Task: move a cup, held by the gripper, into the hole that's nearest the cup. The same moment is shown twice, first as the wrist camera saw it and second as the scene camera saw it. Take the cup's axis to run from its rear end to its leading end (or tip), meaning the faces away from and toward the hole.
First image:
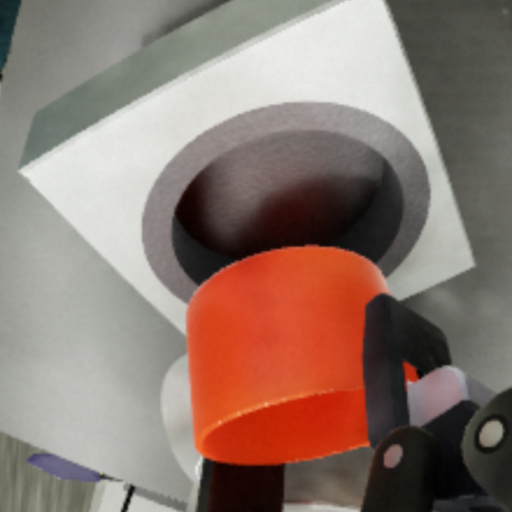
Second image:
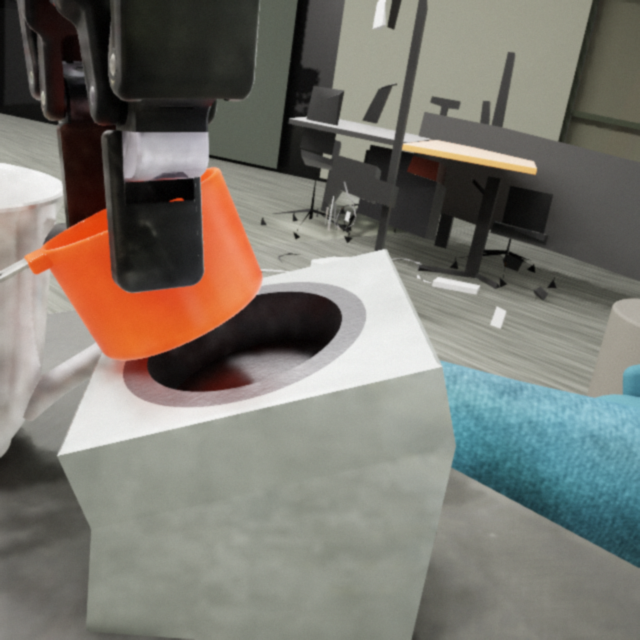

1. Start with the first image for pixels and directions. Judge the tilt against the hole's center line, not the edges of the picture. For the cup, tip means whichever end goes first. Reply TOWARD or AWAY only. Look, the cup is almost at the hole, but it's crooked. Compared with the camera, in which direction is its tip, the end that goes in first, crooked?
TOWARD

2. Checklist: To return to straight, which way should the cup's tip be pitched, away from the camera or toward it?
The tip should be pitched 10° away from the camera.

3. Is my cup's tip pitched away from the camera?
No.

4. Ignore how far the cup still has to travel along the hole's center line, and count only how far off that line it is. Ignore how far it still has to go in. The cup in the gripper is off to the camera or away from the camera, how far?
Away from the camera, 18.1 mm.

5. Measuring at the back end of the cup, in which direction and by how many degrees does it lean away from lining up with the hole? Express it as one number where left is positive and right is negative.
+2°

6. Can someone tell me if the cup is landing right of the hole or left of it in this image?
It's landing left of it.

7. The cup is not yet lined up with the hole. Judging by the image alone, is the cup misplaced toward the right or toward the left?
Toward the left
